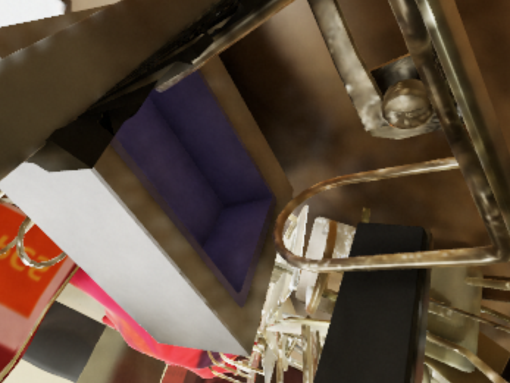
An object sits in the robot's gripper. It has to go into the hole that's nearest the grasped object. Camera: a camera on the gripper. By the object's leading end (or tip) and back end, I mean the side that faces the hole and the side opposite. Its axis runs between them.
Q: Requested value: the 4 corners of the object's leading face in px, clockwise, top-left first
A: (159, 81), (183, 65), (285, 212), (273, 236)
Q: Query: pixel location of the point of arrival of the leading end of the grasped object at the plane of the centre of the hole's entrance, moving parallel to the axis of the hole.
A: (223, 157)
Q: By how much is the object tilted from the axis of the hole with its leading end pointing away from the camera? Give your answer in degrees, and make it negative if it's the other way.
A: 11.7
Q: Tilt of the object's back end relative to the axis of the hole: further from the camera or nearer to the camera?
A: Nearer
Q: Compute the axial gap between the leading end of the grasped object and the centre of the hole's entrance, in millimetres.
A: 3.4
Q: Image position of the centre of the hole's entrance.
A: (207, 161)
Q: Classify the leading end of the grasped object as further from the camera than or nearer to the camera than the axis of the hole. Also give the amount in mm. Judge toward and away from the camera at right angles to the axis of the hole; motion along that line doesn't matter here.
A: 10.6 mm further
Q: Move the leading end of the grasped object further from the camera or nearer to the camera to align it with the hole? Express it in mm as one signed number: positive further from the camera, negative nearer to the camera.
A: -10.6
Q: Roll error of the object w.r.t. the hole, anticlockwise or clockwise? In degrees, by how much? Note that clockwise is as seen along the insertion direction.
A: 0.7° clockwise
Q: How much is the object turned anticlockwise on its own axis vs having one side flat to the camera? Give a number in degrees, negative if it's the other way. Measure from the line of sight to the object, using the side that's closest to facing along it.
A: 24.8
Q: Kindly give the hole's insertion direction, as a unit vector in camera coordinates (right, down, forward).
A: [-0.80, 0.27, 0.53]
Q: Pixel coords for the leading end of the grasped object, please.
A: (230, 155)
